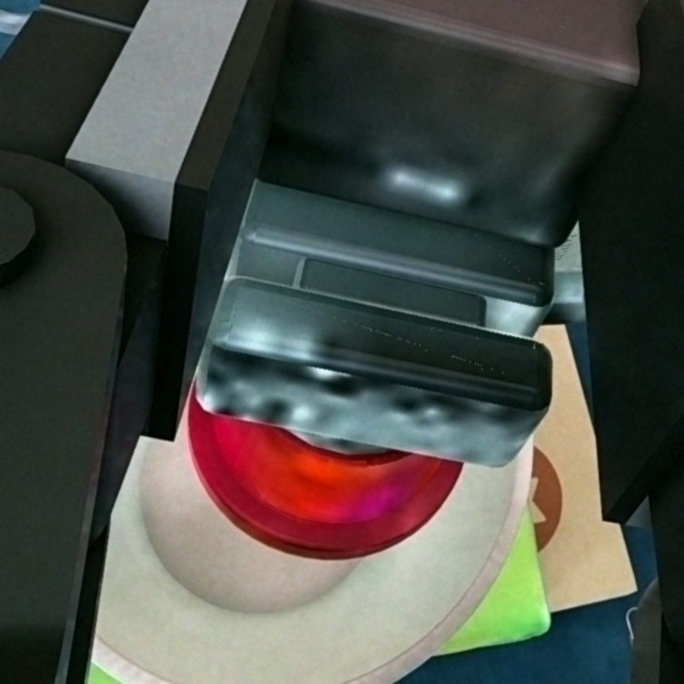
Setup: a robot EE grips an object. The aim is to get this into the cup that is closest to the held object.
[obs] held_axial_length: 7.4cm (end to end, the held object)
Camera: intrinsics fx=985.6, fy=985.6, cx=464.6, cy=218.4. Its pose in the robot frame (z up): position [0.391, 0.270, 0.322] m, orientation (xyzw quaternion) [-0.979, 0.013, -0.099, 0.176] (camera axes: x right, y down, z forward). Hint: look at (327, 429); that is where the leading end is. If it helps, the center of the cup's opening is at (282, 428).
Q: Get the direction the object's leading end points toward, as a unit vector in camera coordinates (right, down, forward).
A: [-0.26, 0.61, 0.75]

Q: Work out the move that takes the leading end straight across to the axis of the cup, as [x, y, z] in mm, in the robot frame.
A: [-5.9, 1.3, 0.0]

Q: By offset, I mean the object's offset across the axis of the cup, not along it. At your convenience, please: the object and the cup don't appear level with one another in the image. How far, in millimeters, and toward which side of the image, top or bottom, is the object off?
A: Toward the bottom, 1.0 mm

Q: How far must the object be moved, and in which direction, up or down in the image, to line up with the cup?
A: 1.0 mm up

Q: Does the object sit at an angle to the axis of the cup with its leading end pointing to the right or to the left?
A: Left

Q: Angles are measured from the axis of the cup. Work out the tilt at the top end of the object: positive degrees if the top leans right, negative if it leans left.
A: +5°

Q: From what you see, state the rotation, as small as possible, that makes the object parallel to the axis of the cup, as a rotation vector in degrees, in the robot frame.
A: [17, -6, 0]

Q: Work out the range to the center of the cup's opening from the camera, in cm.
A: 14.5 cm

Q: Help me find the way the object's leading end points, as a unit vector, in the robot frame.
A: [-0.10, -0.30, -0.95]

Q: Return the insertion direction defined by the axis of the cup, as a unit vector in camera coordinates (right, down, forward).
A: [-0.19, 0.35, 0.92]

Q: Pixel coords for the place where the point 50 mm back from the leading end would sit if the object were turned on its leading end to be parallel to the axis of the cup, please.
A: (362, 344)

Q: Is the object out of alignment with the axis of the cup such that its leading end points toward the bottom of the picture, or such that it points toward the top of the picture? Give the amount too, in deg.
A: Down, 18 degrees

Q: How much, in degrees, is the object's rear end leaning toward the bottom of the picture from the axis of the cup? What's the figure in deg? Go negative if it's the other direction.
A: -18

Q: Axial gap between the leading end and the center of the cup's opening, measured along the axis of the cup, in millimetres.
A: Hard to tell from nearly end-on: probably 2 to 18 mm. A side view would help.

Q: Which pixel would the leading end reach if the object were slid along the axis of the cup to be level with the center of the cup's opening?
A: (324, 436)

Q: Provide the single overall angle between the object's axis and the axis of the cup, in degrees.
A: 18 degrees
